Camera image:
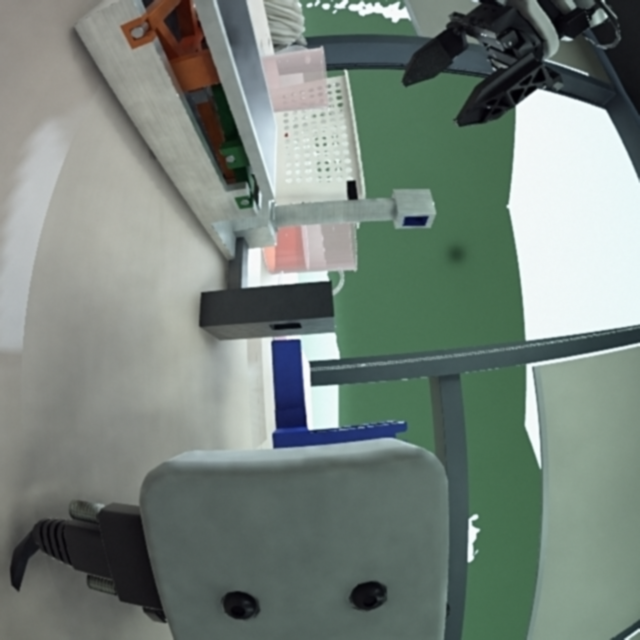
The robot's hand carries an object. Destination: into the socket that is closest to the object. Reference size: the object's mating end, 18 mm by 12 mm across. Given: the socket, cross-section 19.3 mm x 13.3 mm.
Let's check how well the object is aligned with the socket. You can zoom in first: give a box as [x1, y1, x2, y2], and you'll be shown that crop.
[220, 280, 390, 450]
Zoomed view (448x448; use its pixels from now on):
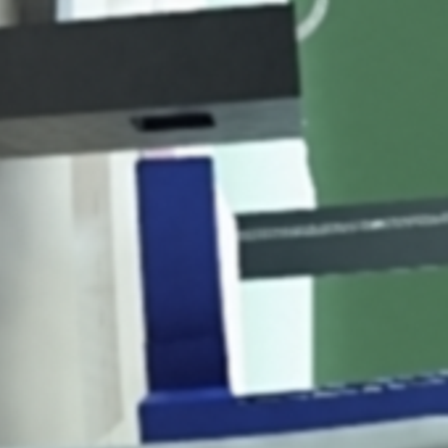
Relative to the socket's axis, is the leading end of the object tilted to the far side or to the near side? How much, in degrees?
near side, 1°
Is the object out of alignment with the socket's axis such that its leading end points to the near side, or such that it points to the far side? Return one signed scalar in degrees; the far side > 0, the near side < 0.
-1
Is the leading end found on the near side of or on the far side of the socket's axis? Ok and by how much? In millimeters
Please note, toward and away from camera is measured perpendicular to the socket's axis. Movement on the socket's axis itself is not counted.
Can't tell exactly from this view: somewhere between 2.0 mm to the near side and 8.0 mm to the far side. I'd look again from closer, or from another side.
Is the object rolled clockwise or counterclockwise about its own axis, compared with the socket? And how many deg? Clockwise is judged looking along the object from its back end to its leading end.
clockwise, 7°
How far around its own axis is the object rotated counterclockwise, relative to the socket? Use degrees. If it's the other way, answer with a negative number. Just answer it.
-7
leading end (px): (174, 161)
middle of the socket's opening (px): (173, 122)
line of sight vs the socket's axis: 74°
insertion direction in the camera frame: [-0.06, -0.96, 0.29]
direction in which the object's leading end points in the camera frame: [-0.08, -0.96, 0.26]
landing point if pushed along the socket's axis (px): (173, 122)
